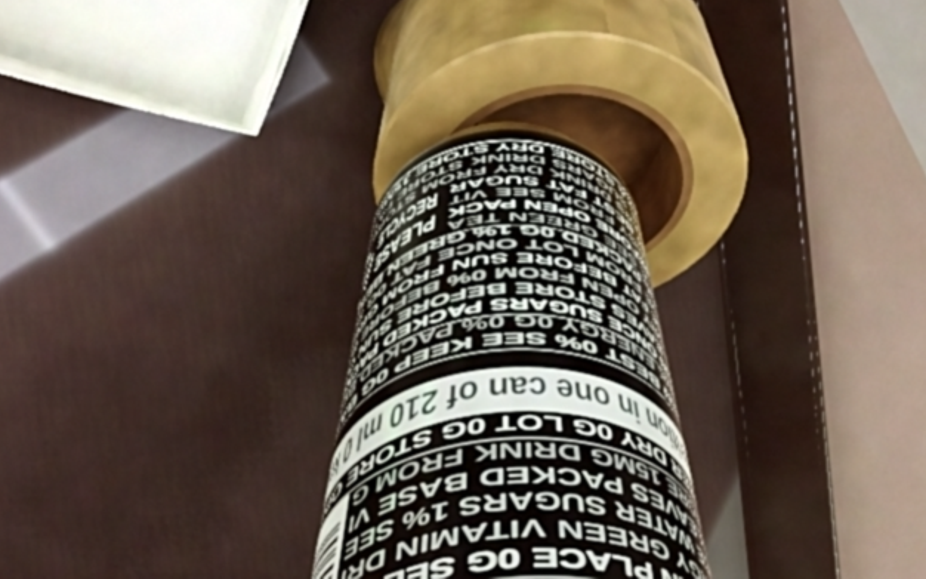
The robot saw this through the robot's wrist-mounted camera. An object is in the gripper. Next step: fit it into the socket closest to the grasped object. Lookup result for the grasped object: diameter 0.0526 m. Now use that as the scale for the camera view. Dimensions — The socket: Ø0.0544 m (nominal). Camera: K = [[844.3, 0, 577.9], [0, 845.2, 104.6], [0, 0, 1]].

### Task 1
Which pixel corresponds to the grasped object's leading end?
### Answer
[506, 203]
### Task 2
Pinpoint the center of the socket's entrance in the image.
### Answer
[563, 190]
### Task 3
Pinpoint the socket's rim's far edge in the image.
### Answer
[564, 272]
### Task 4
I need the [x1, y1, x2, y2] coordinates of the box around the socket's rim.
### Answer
[441, 94, 683, 272]
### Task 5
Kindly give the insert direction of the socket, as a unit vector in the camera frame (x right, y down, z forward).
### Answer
[-0.07, -0.60, 0.79]
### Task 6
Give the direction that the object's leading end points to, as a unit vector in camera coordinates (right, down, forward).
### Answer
[-0.08, -0.57, 0.82]
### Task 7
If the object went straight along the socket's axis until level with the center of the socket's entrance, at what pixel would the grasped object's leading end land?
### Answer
[506, 170]
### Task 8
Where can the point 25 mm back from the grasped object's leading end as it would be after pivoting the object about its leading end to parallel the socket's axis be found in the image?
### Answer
[507, 296]
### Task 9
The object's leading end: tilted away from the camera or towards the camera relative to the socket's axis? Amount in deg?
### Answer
2° away
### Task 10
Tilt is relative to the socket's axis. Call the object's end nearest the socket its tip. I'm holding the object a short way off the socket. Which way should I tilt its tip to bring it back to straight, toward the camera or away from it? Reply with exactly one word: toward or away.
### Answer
toward
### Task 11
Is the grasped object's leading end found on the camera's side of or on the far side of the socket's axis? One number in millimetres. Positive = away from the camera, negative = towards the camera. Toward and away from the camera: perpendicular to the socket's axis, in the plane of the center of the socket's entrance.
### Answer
-6.8
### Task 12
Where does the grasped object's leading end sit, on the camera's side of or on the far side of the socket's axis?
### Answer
camera's side
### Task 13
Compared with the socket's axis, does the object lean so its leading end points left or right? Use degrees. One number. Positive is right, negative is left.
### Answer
-1
